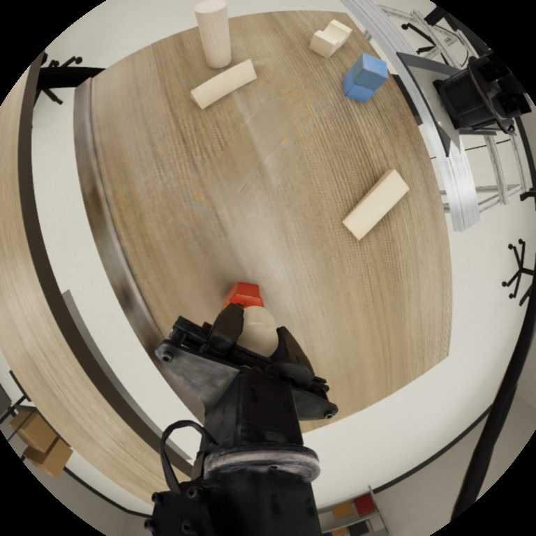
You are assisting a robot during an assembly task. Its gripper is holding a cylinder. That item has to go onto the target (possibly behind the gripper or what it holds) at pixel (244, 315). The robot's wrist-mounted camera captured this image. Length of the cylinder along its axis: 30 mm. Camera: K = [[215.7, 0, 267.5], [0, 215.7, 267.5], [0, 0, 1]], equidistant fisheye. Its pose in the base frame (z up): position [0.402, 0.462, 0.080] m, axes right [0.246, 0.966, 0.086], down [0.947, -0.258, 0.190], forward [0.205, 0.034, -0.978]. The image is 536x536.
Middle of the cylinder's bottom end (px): (254, 323)
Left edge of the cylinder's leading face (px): (235, 323)
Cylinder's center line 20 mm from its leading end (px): (255, 335)
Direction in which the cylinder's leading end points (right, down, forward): [-0.09, -0.20, 0.98]
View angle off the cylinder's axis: 26 deg
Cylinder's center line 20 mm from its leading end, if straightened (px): (255, 335)
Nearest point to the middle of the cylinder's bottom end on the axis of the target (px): (243, 326)
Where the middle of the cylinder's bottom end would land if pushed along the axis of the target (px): (253, 312)
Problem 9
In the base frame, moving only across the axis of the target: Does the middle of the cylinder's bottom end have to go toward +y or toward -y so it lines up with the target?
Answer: -y
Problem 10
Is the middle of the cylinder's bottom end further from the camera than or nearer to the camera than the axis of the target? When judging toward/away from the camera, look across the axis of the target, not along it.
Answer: Nearer
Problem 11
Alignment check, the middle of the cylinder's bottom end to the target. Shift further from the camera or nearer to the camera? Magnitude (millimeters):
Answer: Further, 3.1 mm
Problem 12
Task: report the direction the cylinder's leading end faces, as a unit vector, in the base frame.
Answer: [-0.01, 0.00, -1.00]
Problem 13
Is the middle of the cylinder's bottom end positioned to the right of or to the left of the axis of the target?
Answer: Right
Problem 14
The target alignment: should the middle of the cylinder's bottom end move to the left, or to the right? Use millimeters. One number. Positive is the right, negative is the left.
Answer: -8.5
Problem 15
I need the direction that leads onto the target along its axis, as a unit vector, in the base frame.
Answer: [0.00, 0.00, -1.00]
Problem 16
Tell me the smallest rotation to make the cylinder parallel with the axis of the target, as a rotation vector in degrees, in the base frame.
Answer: [0, 0, 0]
